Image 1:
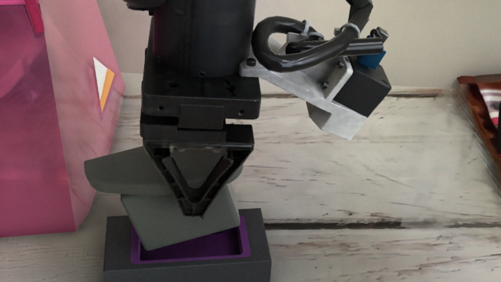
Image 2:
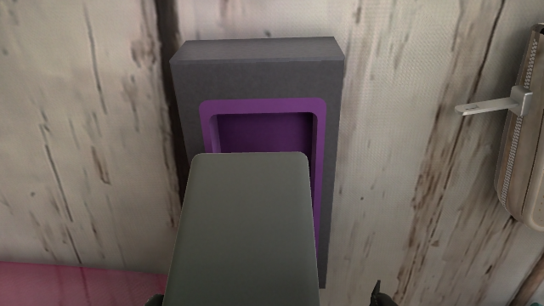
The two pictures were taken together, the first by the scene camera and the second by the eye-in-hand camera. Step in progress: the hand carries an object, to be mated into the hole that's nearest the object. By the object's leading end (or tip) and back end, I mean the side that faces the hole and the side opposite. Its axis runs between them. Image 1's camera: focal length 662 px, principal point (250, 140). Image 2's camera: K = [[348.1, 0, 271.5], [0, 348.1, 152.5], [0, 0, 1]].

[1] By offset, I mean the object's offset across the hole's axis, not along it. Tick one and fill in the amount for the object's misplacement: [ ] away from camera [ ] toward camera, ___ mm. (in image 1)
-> Away from camera, 3 mm
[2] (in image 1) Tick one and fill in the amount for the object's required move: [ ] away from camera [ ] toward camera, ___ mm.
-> Toward camera, 3 mm
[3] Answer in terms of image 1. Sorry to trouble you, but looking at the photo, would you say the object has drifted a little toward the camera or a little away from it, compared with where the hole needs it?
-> away
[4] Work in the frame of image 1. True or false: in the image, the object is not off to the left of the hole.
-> True
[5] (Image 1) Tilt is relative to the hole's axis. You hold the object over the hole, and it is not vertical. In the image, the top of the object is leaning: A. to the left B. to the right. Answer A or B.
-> A
